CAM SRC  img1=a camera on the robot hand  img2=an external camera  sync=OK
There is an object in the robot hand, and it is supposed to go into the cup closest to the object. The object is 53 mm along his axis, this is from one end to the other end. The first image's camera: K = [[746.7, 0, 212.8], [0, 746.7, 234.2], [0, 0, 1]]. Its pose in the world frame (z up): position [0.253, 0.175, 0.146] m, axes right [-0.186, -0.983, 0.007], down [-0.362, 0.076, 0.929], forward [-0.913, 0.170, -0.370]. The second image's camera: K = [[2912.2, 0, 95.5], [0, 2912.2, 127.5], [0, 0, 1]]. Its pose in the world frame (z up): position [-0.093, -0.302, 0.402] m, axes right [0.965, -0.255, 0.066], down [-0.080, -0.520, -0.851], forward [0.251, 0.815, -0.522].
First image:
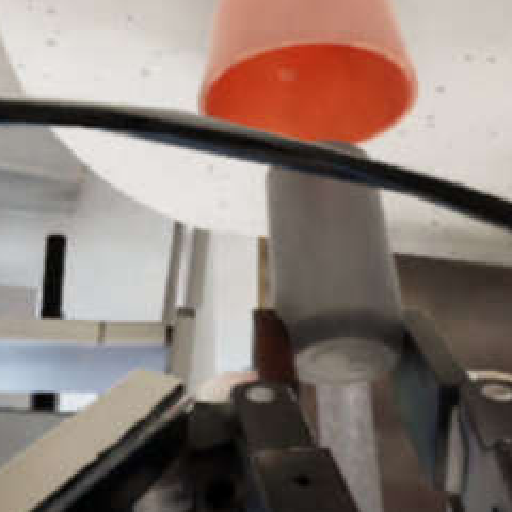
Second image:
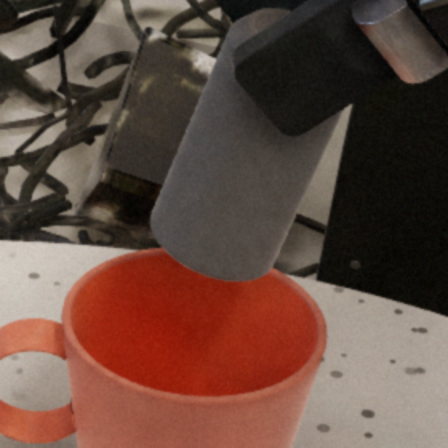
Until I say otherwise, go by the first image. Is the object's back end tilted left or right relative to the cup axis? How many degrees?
Right, 3°

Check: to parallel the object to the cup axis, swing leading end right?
Yes

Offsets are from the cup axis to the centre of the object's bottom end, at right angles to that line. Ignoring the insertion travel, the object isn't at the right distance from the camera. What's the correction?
Move it farther from the camera.

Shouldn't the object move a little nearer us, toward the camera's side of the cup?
No

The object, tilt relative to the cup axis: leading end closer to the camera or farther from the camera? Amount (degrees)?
Farther, 15°

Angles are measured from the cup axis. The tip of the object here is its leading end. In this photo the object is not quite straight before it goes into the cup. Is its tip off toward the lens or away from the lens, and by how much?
Away from the lens, 15°

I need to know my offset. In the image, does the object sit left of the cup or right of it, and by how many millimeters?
Right of it, 2.1 mm

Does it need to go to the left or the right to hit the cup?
left
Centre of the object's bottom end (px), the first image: [319, 173]
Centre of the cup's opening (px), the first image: [306, 105]
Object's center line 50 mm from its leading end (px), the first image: [342, 349]
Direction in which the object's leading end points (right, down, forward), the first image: [-0.01, -0.80, 0.60]
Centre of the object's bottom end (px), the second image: [208, 247]
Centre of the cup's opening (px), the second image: [194, 320]
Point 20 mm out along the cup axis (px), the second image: [202, 243]
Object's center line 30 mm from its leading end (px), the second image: [259, 131]
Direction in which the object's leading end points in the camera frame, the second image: [-0.33, 0.81, 0.48]
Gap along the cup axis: 20.4 mm
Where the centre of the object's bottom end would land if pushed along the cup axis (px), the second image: [200, 325]
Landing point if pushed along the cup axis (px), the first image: [314, 103]

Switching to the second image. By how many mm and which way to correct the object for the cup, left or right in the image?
1.4 mm left

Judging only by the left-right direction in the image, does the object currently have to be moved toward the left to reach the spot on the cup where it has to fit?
Yes
